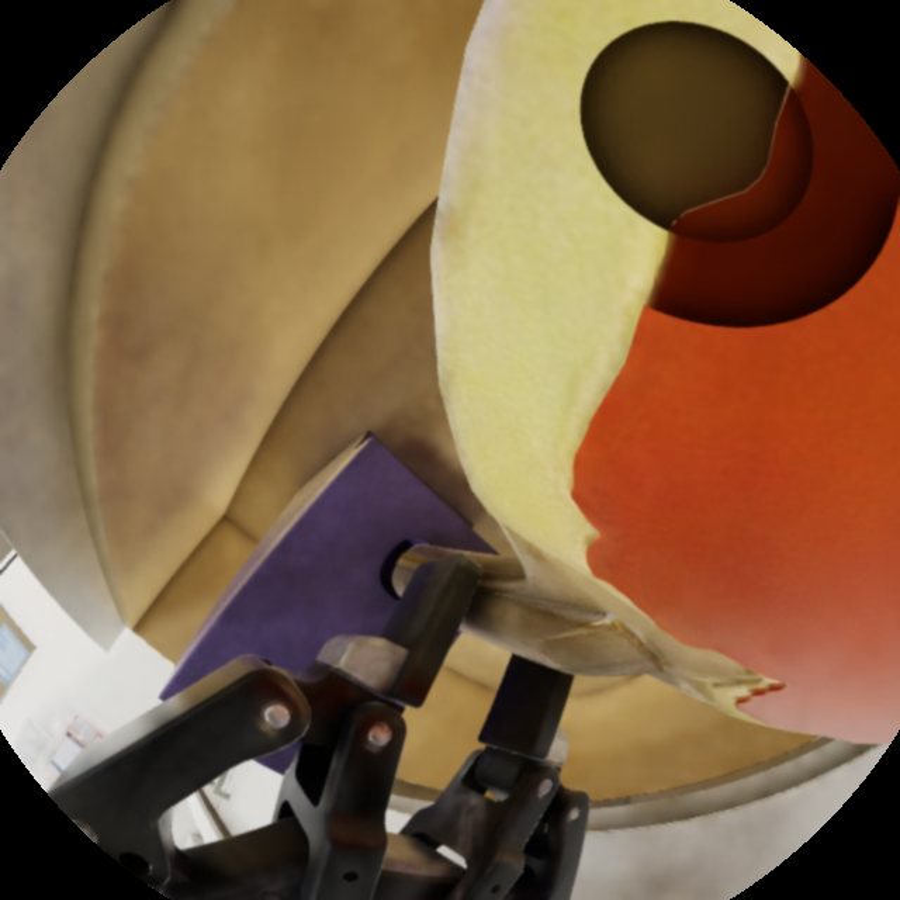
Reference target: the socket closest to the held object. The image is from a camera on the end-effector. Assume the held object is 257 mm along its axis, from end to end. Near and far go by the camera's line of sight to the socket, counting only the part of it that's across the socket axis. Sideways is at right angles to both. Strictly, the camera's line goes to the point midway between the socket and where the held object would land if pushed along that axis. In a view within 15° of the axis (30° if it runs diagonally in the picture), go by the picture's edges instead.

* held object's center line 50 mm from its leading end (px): (499, 604)

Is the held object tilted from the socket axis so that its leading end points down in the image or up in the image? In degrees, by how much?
down, 2 degrees
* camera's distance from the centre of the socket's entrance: 16.7 cm

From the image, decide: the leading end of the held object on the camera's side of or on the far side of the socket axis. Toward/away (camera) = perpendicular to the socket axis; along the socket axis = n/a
camera's side

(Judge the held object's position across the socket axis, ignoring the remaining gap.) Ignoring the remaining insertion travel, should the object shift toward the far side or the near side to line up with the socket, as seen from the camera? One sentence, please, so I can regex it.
It should shift toward the far side.
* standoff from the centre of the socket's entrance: 13.8 mm
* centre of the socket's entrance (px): (420, 578)
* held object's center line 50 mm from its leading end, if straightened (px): (497, 608)
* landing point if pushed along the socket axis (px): (416, 576)
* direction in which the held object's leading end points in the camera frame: [-0.46, 0.18, 0.87]
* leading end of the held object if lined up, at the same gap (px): (432, 583)
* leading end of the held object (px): (429, 582)
